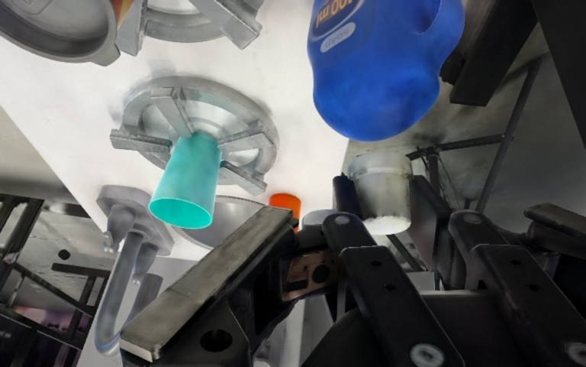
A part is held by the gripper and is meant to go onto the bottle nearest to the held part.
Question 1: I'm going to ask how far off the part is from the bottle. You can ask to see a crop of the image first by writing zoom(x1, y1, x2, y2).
zoom(300, 100, 470, 270)
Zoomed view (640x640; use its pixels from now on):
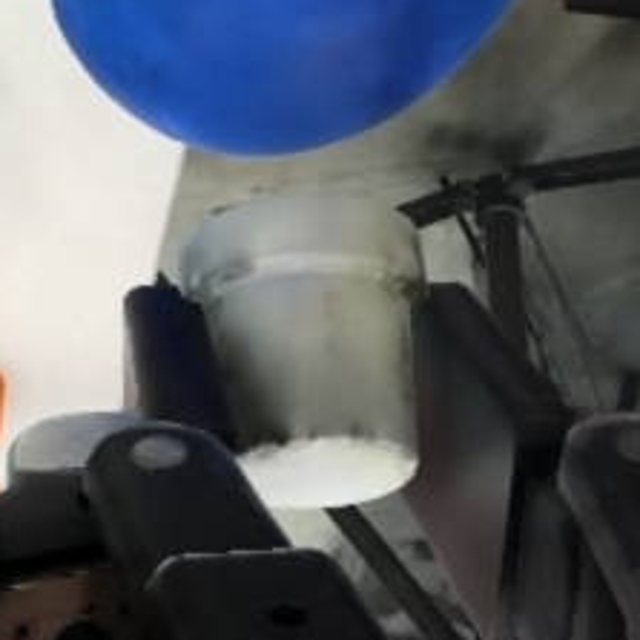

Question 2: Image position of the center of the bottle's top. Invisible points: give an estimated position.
[295, 107]

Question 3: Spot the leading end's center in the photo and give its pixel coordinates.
[296, 254]

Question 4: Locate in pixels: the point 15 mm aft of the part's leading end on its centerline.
[308, 384]

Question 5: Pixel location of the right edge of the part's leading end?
[420, 244]

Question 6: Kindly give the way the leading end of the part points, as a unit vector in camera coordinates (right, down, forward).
[0.01, -0.89, 0.45]

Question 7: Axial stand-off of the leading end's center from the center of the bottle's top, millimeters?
15.9 mm

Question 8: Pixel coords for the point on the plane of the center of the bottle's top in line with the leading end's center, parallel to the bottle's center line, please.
[296, 136]

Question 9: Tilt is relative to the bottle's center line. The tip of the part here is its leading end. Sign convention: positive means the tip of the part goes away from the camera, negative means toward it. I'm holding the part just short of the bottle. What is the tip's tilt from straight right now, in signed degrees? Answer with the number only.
-6.5

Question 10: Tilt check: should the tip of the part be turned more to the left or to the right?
right

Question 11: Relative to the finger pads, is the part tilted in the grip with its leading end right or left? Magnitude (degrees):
0.8° right

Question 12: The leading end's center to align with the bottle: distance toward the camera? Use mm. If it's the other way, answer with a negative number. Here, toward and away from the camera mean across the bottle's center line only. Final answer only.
4.9

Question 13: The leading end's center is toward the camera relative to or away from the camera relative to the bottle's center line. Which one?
away
